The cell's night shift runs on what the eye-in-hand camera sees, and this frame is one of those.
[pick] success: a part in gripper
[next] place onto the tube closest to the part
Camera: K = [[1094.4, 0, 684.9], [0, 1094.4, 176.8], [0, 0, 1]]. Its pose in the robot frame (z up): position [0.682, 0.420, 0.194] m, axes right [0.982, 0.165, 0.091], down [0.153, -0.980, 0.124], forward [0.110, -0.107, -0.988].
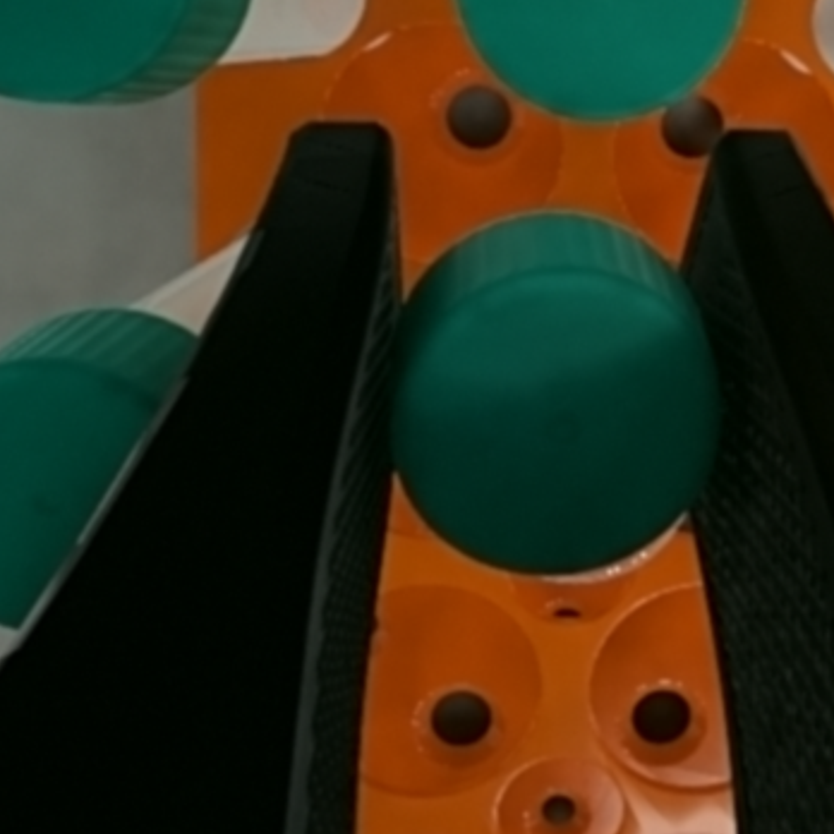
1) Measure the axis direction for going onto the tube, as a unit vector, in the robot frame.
[0.00, 0.00, -1.00]
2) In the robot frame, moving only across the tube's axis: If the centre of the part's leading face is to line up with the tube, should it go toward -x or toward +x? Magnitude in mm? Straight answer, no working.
+x, 3 mm
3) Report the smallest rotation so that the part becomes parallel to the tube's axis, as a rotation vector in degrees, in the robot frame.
[-4, -6, 0]
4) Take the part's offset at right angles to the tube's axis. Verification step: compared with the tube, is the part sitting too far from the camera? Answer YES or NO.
NO
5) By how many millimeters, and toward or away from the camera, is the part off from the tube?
9 mm toward the camera.
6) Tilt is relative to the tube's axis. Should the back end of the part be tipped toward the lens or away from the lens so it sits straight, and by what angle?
Toward the lens, 4°
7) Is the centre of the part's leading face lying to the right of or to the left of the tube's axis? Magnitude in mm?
left, 2 mm
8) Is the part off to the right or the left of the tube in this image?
The left
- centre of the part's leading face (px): (550, 360)
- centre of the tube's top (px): (579, 473)
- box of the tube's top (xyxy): [462, 363, 692, 583]
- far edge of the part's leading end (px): (542, 503)
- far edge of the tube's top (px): (574, 583)
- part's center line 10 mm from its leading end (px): (559, 421)
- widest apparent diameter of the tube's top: 232 px
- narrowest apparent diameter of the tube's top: 219 px
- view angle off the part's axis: 21°
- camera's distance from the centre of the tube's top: 8.1 cm
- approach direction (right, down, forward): [-0.09, -0.12, 0.99]
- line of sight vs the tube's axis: 22°
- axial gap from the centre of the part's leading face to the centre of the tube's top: 2 mm
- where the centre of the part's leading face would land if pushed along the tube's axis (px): (551, 353)
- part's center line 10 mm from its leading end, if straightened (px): (545, 408)
